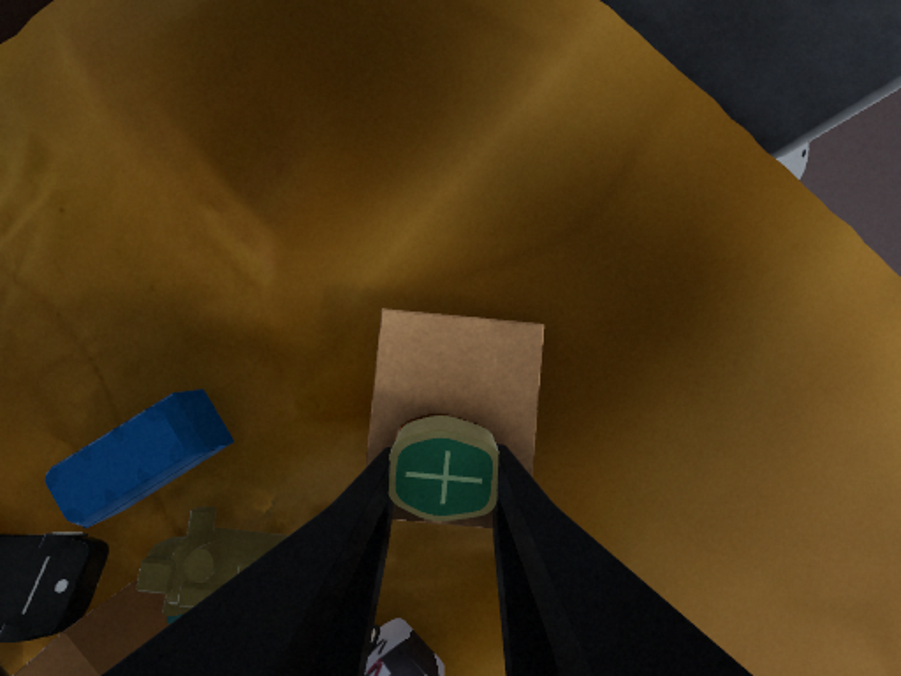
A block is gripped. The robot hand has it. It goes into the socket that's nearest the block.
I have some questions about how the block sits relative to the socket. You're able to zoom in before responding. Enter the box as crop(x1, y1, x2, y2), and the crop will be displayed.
crop(370, 380, 560, 570)
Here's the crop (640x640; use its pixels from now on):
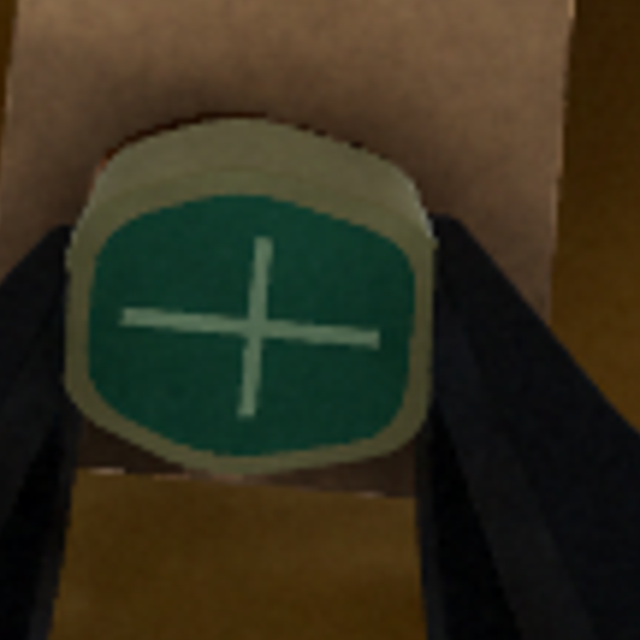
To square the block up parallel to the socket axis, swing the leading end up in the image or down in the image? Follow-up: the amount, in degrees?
Down, 5°
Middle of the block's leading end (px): (252, 253)
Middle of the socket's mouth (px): (245, 247)
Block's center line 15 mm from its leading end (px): (250, 320)
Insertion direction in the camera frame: [-0.01, 0.05, 1.00]
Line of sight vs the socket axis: 14°
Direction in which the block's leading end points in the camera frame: [-0.01, -0.03, 1.00]
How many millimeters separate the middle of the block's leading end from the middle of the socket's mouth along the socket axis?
Can't tell exactly from nearly end-on: about 0 to 9 mm. A look from the side would settle it.
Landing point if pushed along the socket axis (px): (252, 240)
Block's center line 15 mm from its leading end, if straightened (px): (251, 304)
